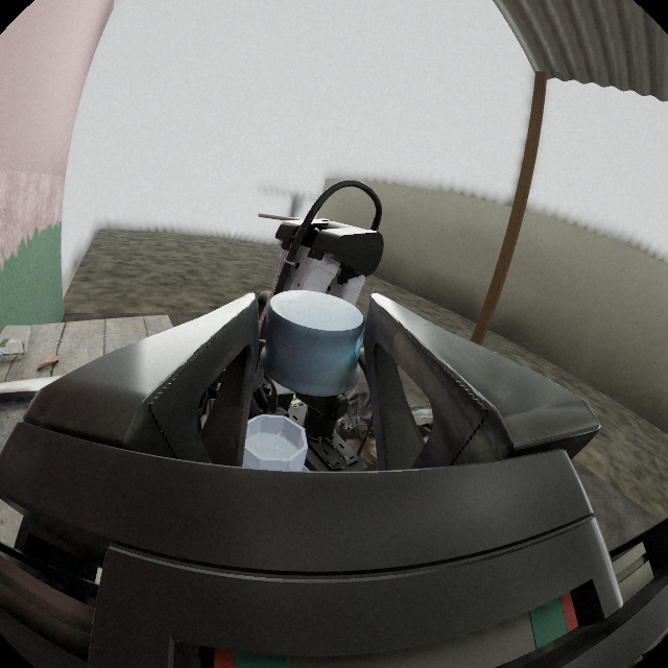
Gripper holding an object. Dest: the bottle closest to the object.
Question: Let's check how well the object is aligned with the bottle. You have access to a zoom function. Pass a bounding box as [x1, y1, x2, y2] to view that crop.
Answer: [140, 240, 420, 520]
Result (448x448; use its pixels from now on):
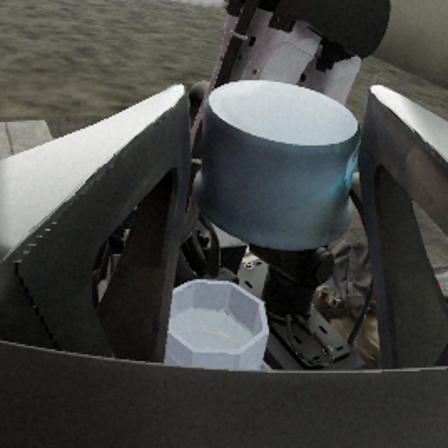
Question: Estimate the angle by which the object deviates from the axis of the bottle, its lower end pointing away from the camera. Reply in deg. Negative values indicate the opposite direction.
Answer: 5
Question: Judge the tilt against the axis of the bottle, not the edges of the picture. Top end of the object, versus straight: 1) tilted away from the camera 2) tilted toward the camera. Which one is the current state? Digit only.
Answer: 2
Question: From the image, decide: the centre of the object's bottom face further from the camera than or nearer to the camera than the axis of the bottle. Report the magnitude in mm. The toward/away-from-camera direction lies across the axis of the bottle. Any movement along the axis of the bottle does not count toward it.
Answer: nearer, 0.1 mm
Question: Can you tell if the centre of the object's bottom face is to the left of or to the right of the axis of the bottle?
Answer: right
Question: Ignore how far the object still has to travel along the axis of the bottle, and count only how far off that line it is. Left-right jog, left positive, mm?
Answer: 8.3 mm
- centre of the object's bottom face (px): [273, 199]
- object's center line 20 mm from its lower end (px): [289, 114]
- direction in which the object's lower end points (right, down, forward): [-0.19, 0.87, 0.46]
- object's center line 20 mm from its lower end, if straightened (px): [291, 110]
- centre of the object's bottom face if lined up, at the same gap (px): [234, 191]
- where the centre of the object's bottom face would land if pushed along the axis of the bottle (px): [248, 320]
